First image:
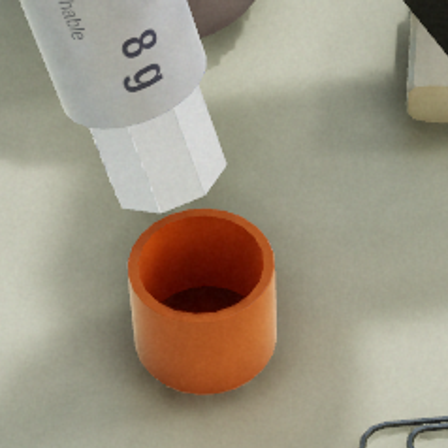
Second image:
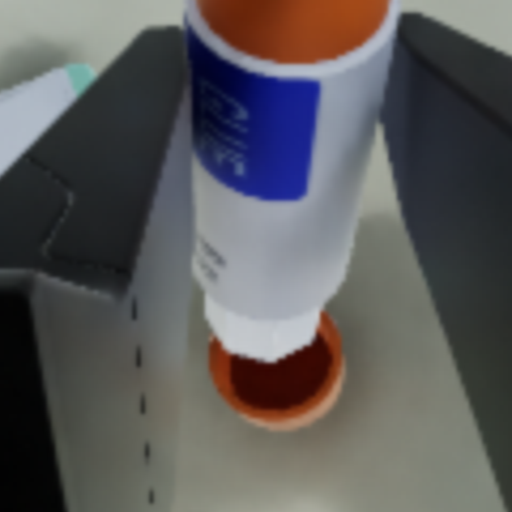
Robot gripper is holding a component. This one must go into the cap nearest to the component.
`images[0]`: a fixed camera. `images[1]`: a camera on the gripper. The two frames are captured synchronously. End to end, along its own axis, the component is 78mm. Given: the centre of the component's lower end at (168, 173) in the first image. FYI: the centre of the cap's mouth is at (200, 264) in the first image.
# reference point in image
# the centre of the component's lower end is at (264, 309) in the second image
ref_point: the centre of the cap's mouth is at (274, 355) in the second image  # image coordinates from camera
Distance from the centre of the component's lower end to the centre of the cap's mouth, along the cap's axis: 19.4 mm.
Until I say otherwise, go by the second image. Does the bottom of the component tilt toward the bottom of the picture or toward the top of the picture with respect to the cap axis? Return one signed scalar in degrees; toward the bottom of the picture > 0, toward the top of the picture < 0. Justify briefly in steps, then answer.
Bottom at (264, 309)
50 mm back along its center line: (284, 90)
If it were straight, that would be at (221, 211)
The difference has a component of 123.6 px toward the top of the picture
At about 9.28 px/mm, that's 123.6 / 9.28 = 13.3 mm
Its rear end leans asin(13.3 / 50) = 15° that way, so its bottom points toward the bottom of the picture
Final answer: 15
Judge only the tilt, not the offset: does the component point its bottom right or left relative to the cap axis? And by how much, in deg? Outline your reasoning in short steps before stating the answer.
Bottom at (264, 309)
50 mm back along its center line: (284, 90)
If it were straight, that would be at (221, 211)
The difference has a component of 65.4 px right
At about 9.9 px/mm, that's 65.4 / 9.9 = 6.6 mm
Its rear end leans asin(6.6 / 50) = 8° that way, so its bottom points left
Final answer: 8° left
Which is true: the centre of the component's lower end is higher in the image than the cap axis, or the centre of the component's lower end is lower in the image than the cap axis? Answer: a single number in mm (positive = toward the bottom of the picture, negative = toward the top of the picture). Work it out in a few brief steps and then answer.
Bottom at (264, 309), cap at (274, 355)
Gap along the axis ≈ 19.4 mm
Pushed straight in, it lands at (274, 332)
Its miss has a component of 23.2 px toward the top of the picture
Scale that way ≈ 6.08 px/mm
Offset = 23.2 / 6.08 = 3.8 mm
Final answer: -3.8
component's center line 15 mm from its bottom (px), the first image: (137, 90)
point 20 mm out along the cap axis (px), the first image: (195, 174)
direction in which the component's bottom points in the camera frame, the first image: [0.33, 0.70, 0.63]
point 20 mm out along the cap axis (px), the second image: (264, 334)
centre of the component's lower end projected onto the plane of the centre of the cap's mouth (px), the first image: (175, 261)
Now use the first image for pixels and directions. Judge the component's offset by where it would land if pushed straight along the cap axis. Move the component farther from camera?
No
